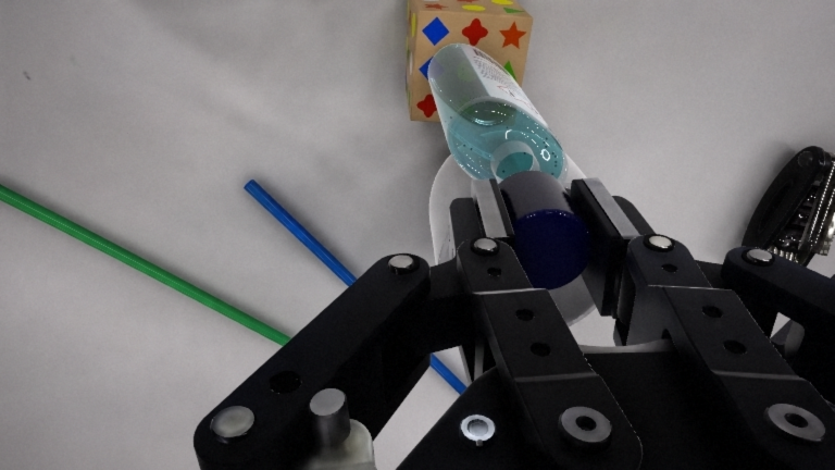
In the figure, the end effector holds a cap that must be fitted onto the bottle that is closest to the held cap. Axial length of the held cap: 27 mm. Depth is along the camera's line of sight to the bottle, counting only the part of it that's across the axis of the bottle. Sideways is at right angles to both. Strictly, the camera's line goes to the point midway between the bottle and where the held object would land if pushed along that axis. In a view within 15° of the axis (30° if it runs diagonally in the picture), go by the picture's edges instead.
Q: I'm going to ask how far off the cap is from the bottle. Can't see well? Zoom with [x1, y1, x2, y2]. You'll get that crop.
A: [410, 110, 610, 310]
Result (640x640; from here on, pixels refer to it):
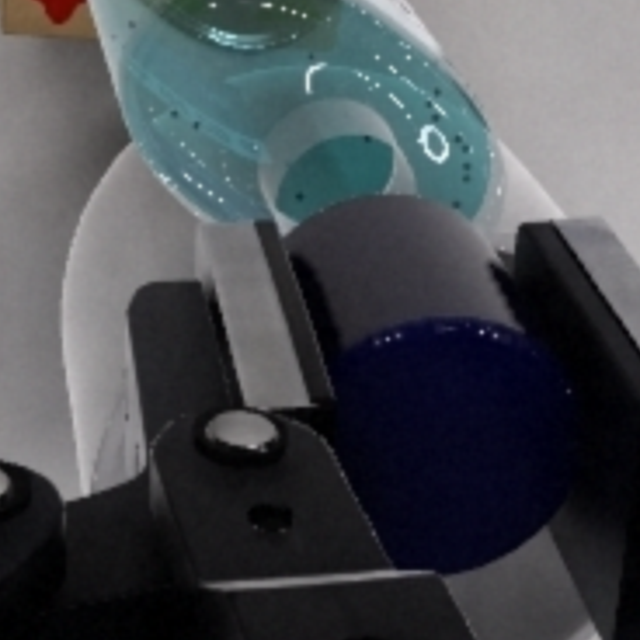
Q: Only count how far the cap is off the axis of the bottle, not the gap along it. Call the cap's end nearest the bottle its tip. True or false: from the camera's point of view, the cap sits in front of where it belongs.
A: True
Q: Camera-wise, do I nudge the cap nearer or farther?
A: farther
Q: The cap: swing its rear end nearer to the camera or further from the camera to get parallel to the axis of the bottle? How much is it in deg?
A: Further, 3°
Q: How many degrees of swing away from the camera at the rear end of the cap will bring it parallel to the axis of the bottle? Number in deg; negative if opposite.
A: 3
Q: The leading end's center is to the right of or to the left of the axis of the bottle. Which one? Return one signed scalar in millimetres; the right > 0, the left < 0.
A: -2.5
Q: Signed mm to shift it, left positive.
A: -2.5 mm
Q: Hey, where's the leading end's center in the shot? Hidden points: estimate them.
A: (375, 311)
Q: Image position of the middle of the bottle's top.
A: (328, 163)
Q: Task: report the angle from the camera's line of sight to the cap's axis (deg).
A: 29°
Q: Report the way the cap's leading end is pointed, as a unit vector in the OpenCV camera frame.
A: [-0.02, -0.49, 0.87]
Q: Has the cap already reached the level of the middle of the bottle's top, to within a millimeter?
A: No
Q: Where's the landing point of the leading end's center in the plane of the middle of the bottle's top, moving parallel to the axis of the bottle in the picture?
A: (294, 148)
